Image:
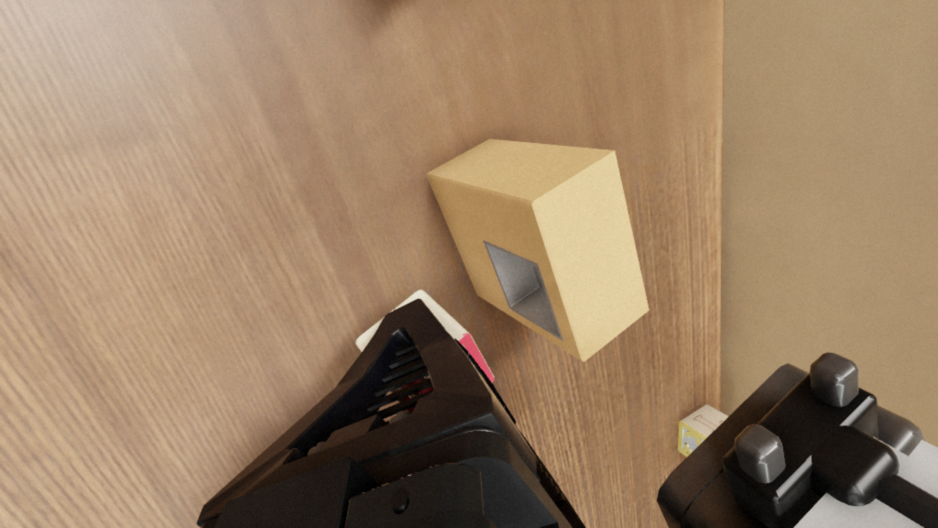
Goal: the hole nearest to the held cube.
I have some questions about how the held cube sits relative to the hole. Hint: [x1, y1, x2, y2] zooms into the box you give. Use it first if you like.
[350, 180, 610, 440]
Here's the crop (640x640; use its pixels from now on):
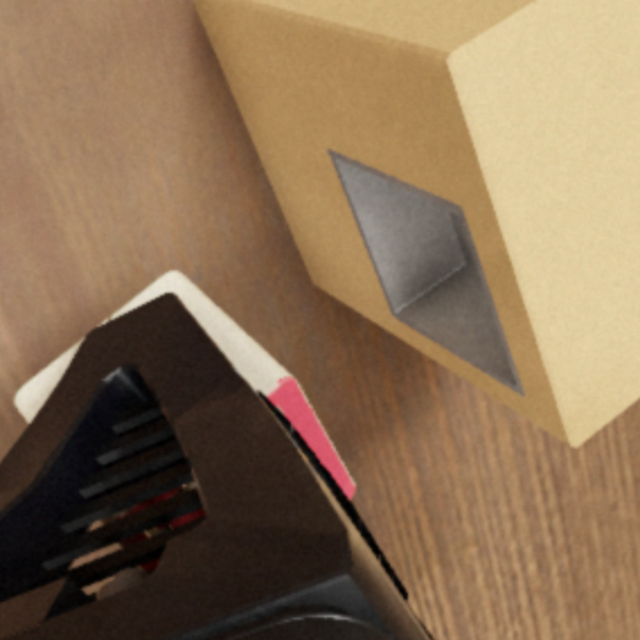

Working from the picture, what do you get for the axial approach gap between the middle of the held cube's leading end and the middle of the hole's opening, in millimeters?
29.5 mm

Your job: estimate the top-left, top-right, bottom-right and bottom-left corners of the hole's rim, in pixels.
x=334, y=157, x=458, y=212, x=517, y=387, x=395, y=313

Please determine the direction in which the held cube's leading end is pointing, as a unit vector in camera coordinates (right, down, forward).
[0.76, -0.61, 0.24]

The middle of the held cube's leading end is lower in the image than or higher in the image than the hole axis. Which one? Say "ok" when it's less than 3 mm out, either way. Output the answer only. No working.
ok

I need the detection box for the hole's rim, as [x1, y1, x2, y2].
[334, 157, 517, 387]

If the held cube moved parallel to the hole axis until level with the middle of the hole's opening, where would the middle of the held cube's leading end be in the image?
x=424, y=269

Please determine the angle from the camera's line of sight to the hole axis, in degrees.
68 degrees

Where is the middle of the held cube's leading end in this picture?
x=267, y=377

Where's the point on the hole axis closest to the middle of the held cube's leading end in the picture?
x=266, y=376

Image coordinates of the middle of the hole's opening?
x=422, y=268

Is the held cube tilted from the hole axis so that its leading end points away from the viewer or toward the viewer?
Toward

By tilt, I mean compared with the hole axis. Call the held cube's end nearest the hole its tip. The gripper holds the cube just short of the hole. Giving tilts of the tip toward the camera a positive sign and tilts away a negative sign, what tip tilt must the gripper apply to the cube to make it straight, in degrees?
-5°

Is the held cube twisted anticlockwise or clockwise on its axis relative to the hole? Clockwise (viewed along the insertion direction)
Clockwise

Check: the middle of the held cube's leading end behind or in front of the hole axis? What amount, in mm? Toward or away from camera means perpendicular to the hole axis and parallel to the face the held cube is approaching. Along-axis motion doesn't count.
In front, 0.1 mm

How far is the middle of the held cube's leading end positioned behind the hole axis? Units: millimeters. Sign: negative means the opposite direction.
-0.1
